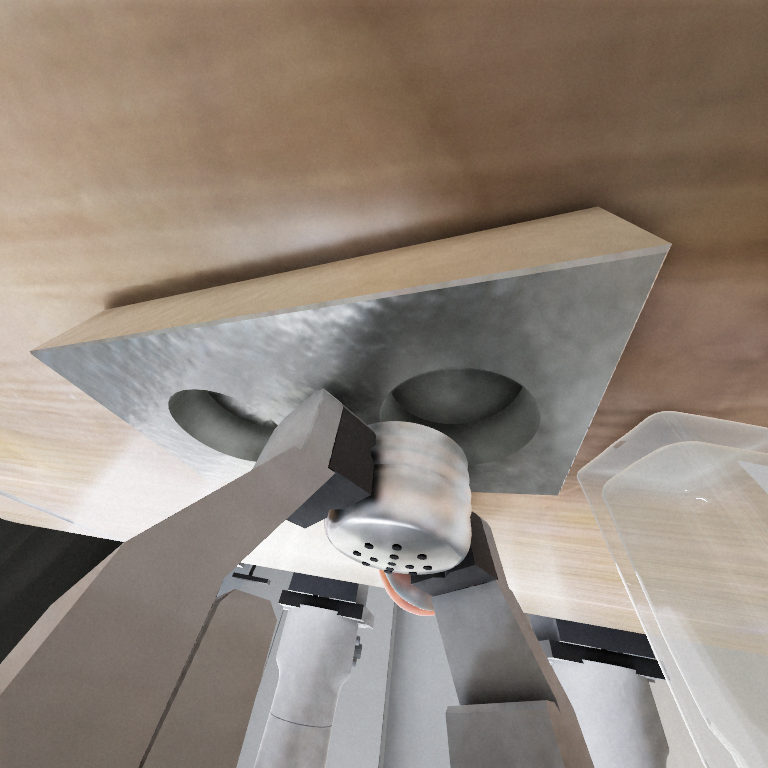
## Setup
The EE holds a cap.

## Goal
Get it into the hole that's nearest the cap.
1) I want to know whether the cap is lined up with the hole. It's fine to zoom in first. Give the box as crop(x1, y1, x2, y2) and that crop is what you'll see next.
crop(170, 290, 580, 700)
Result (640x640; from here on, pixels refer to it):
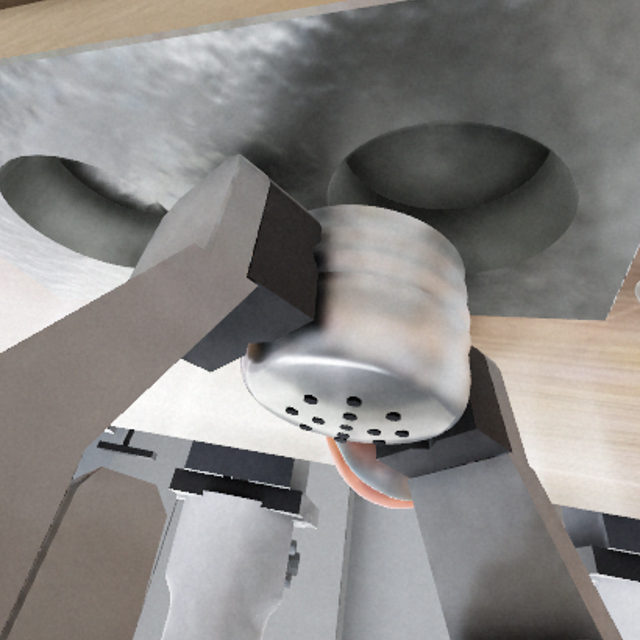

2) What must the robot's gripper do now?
Swing the cap's rear end 5° away from the camera, pivoting on its leading end. Shift the cap 11.9 mm right and 14.8 mm towards the camera. Then guide it straight in.
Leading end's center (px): [362, 272]
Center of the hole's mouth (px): [444, 212]
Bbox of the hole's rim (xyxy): [327, 122, 577, 273]
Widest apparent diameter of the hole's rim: 251 px
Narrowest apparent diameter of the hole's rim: 152 px
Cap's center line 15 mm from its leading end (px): [352, 365]
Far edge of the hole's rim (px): [434, 273]
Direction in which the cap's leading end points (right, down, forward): [0.14, -0.63, 0.77]
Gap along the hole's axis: 2.2 mm
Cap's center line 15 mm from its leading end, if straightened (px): [351, 369]
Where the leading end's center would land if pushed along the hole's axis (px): [363, 260]
